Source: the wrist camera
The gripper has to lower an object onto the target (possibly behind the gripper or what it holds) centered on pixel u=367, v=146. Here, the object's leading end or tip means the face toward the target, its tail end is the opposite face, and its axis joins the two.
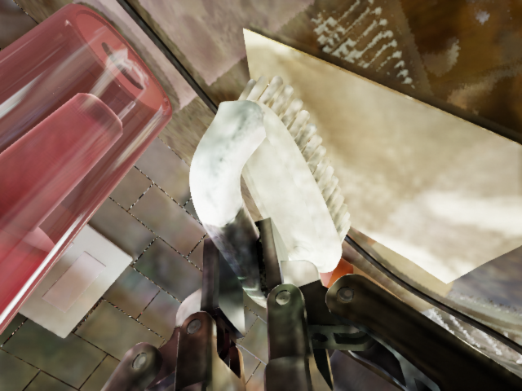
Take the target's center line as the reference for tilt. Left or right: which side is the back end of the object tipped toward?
Right
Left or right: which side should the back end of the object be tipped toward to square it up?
Left
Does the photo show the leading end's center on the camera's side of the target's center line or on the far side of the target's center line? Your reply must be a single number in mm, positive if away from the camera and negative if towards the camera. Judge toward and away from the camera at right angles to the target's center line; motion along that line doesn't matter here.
+9.2
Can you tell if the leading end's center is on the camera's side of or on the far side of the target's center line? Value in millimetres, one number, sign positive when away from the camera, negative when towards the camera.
+9.2
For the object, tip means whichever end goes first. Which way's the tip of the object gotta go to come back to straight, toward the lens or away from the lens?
Toward
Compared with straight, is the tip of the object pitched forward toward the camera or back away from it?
The tip is pitched back away from the camera.
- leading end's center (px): (302, 165)
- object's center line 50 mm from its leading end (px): (252, 239)
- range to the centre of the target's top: 18.0 cm
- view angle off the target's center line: 56°
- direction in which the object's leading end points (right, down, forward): [0.51, -0.70, 0.50]
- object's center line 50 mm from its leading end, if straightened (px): (244, 241)
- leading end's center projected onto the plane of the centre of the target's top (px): (328, 132)
